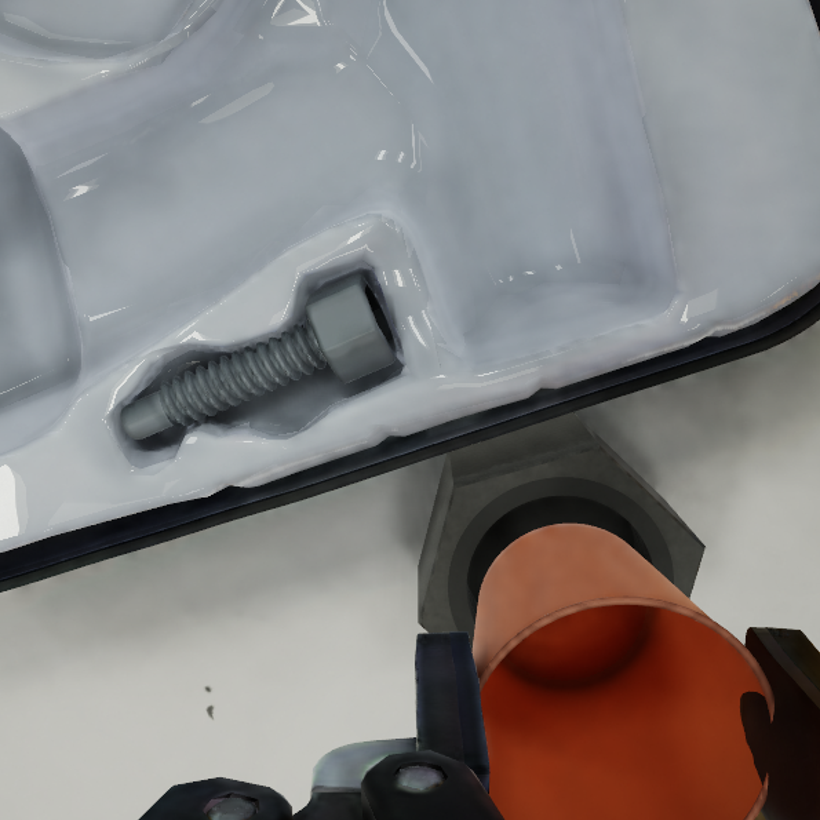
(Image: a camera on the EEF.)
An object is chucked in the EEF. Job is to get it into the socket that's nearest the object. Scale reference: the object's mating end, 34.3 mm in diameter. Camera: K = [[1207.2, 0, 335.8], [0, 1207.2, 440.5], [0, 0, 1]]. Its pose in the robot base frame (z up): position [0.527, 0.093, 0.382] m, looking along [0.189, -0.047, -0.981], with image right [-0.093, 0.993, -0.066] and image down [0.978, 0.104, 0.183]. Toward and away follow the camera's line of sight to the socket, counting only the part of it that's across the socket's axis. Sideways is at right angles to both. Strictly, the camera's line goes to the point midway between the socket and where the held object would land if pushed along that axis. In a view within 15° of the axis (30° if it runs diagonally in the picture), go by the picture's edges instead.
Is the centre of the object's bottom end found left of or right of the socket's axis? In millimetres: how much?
Left, 0.3 mm

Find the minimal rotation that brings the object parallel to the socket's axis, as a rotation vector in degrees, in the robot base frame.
[1, -2, 0]

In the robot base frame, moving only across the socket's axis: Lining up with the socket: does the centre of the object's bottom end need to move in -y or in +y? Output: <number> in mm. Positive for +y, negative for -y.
3.5

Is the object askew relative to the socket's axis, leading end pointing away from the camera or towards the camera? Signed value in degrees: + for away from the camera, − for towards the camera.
-2.4

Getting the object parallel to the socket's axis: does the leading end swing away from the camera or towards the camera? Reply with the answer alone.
Away

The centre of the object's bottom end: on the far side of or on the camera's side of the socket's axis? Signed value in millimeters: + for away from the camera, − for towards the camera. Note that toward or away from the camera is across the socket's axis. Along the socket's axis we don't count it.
-6.9

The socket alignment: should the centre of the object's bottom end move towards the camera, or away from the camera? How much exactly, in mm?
Away, 6.9 mm

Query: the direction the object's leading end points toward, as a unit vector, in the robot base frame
[-0.03, -0.03, -1.00]

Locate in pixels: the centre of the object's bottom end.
[565, 605]

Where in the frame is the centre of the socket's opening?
[560, 586]

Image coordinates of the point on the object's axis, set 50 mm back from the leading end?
[620, 741]

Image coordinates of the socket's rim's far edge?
[592, 669]

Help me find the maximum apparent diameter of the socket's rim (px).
189 px

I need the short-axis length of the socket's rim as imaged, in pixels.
177 px

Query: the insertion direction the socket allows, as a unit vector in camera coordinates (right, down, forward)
[0.07, -0.18, 0.98]

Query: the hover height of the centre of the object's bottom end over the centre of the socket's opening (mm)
31.2 mm

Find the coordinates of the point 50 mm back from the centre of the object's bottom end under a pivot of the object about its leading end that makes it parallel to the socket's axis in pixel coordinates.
[612, 728]

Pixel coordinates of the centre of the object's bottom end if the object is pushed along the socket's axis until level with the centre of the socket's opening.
[546, 555]
